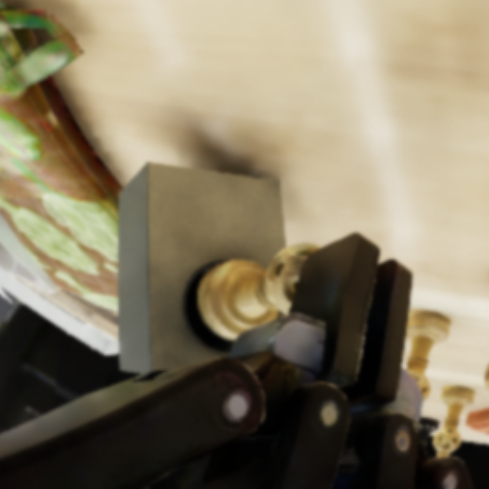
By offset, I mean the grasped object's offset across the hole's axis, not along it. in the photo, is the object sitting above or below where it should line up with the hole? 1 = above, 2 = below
1
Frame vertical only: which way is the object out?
Toward the top
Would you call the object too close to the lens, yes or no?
No
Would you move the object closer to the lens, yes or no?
Yes
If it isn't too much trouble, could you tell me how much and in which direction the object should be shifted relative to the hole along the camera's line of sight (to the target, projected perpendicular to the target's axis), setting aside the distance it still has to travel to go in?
2 mm toward the camera
